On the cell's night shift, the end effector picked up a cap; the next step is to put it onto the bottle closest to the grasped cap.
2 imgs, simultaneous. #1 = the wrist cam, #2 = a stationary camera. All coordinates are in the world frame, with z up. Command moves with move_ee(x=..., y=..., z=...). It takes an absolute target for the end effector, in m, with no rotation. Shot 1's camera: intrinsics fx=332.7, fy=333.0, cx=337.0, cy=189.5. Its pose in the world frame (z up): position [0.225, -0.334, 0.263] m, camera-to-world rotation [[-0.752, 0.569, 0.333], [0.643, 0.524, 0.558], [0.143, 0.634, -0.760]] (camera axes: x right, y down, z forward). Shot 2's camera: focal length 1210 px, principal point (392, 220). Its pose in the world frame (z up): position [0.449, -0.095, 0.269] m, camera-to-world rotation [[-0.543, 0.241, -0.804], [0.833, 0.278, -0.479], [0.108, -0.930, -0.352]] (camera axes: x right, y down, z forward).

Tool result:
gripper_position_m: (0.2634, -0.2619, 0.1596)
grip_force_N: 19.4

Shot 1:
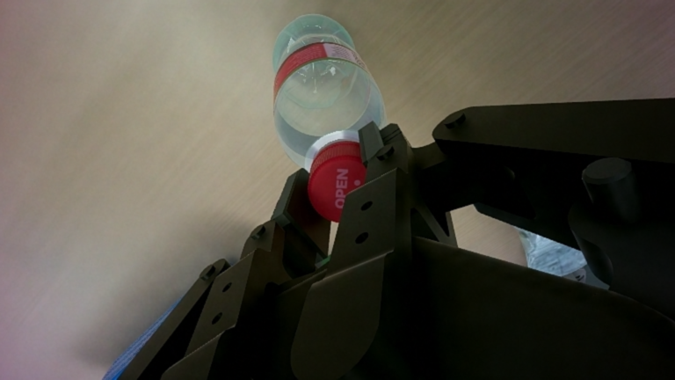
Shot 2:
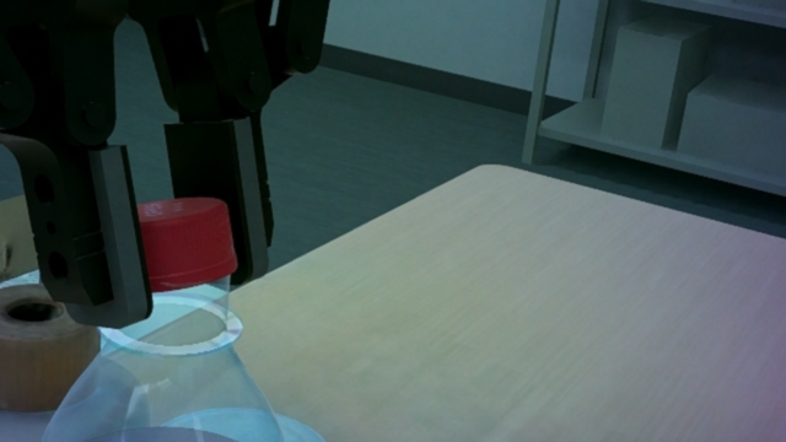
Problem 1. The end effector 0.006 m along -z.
move_ee(x=0.2634, y=-0.2619, z=0.1536)
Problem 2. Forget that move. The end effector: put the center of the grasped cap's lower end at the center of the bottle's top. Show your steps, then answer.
Now at (0.2634, -0.2619, 0.1596)
Move by (0.0011, 0.0012, -0.0101)
x: 0.2634 + 0.0011 = 0.2645
y: -0.2619 + 0.0012 = -0.2607
z: 0.1596 - 0.0101 = 0.1495
Answer: move_ee(x=0.2645, y=-0.2607, z=0.1495)
